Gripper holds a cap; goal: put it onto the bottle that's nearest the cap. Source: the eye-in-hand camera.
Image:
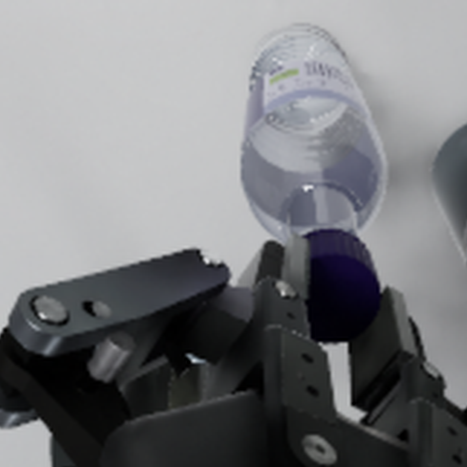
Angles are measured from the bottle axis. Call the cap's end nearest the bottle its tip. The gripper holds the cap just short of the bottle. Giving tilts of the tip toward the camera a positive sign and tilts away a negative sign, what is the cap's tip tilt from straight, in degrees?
-13°

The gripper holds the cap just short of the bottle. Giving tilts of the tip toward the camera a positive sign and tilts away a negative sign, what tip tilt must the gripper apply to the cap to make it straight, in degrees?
+13°
